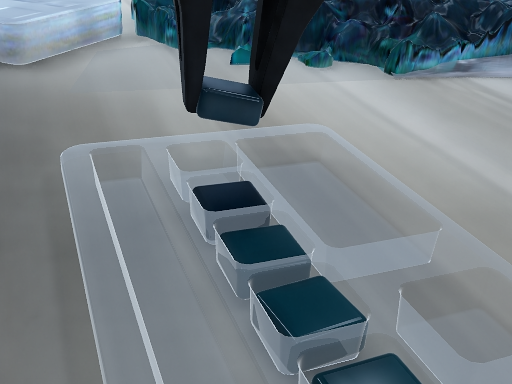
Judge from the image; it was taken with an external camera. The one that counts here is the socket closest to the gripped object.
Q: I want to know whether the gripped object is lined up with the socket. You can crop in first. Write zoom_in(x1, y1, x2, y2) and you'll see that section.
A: zoom_in(120, 30, 300, 210)
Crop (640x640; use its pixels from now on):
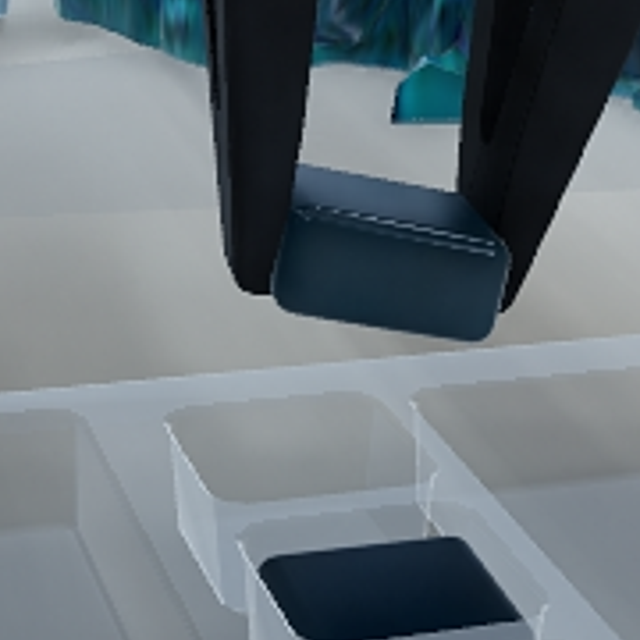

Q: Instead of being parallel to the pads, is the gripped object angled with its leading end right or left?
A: left

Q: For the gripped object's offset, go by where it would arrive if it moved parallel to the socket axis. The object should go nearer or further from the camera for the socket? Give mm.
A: Further, 4 mm.

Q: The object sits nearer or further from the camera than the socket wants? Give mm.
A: Nearer, 4 mm.

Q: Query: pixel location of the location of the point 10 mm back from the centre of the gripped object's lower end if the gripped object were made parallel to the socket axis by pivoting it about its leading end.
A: (367, 197)

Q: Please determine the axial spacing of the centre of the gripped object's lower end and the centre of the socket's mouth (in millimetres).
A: 16 mm

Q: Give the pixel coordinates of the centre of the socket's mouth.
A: (298, 444)

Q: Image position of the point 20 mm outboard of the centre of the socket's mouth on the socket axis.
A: (300, 247)

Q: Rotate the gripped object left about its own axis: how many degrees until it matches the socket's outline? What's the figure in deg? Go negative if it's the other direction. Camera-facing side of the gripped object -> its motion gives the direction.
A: -9

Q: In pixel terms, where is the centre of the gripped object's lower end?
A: (364, 302)

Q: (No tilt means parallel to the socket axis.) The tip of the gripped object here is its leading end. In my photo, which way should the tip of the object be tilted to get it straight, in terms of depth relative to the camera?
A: Away from the camera

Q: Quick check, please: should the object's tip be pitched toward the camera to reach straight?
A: No

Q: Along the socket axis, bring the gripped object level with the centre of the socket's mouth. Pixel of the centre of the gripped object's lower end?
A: (360, 462)

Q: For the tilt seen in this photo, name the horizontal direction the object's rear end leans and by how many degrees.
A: Right, 11°

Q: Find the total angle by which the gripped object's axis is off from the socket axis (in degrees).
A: 12 degrees
